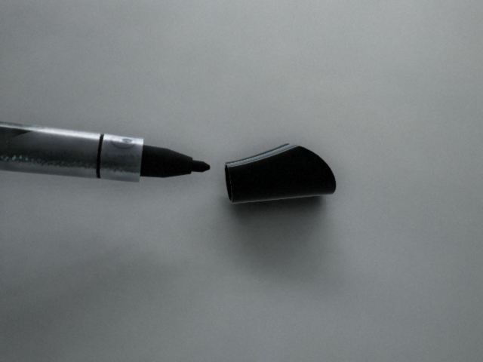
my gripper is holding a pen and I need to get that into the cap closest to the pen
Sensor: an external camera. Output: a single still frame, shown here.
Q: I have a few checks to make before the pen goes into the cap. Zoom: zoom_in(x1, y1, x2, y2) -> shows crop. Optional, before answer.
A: zoom_in(110, 70, 250, 210)
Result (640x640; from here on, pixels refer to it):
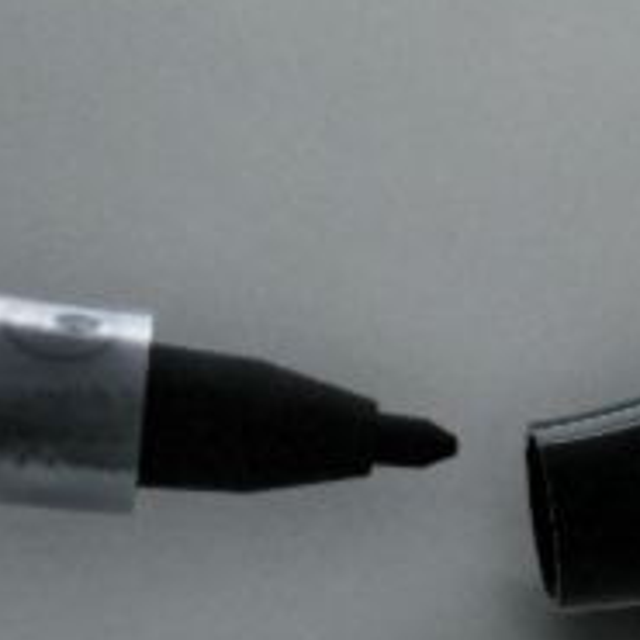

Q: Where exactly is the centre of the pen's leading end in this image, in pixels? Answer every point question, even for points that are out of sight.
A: (458, 446)

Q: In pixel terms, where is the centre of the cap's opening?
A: (541, 517)

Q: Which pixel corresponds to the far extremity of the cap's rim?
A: (532, 516)

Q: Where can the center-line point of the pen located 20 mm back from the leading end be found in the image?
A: (196, 419)

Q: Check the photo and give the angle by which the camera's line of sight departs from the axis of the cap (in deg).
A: 84°

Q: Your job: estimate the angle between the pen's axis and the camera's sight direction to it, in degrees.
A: 80°

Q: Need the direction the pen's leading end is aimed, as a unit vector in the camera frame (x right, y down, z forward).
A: [0.96, 0.09, 0.27]

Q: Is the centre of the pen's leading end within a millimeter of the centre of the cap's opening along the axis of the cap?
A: no

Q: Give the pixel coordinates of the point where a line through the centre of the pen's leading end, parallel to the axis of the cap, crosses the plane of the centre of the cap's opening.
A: (537, 437)

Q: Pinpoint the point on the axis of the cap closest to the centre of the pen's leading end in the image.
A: (466, 527)

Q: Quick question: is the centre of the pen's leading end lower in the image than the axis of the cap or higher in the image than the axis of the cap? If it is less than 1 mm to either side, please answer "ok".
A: higher

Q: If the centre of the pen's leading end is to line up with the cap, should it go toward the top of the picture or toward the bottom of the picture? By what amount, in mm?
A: down, 6.4 mm

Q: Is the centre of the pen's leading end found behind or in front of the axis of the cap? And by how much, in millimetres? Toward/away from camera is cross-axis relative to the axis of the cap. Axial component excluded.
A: Can't tell exactly from this view: somewhere between 10.0 mm in front and 1.0 mm behind. I'd look again from closer, or from another side.

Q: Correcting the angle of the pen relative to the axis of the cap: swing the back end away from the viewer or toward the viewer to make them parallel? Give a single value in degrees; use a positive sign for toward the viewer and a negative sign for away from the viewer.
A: -7

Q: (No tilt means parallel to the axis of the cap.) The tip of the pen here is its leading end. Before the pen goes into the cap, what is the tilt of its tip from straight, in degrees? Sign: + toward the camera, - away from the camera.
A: -7°

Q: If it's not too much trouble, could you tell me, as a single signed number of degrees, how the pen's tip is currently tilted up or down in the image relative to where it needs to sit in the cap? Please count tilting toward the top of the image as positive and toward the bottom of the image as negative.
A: -13°

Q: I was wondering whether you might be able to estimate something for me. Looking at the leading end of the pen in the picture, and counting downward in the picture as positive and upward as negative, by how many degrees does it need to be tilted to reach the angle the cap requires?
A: -13°
